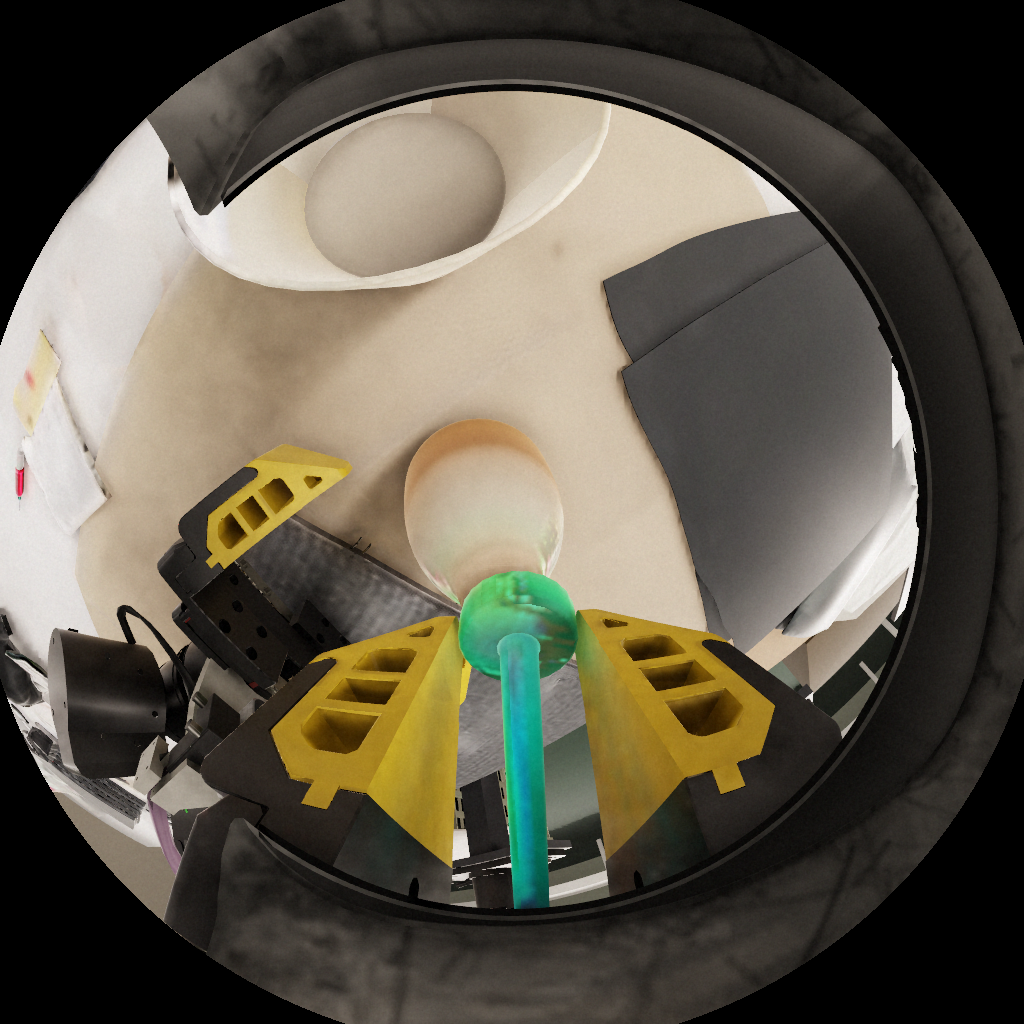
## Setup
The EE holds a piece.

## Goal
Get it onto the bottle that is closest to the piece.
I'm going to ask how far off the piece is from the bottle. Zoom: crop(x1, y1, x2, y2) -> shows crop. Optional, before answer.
crop(310, 520, 780, 990)
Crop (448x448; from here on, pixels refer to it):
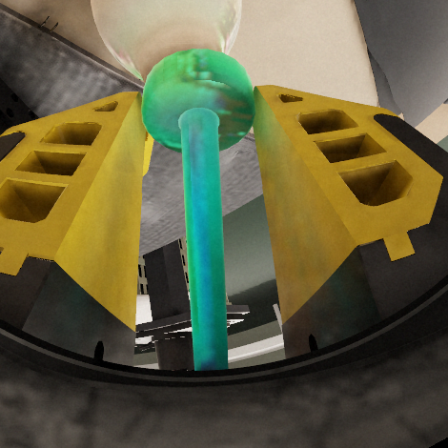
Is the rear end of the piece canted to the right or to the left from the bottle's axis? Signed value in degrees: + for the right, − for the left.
-9
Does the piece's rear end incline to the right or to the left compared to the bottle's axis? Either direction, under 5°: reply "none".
left
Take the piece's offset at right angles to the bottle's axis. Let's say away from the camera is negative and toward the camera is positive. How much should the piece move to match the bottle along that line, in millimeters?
+2.4 mm
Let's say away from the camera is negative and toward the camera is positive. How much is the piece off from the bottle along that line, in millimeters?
-2.4 mm
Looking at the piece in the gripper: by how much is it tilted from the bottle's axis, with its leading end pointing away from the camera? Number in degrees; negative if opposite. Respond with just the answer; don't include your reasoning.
6
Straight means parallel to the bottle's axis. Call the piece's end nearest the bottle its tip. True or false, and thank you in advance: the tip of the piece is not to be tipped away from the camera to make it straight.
True
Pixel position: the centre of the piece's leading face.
[198, 92]
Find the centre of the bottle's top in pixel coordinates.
[184, 77]
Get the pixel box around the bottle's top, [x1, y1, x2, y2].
[144, 45, 224, 106]
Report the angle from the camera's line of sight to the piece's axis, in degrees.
40°
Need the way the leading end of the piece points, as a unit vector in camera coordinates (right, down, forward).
[0.00, -0.40, 0.92]
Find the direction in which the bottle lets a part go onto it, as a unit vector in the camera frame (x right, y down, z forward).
[-0.17, -0.45, 0.87]
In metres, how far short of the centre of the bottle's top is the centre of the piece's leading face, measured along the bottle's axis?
0.0050 m
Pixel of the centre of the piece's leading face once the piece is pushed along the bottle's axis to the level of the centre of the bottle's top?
[195, 81]
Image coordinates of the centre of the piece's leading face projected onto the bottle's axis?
[187, 89]
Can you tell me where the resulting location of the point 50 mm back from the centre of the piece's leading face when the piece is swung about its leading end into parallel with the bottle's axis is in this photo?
[243, 250]
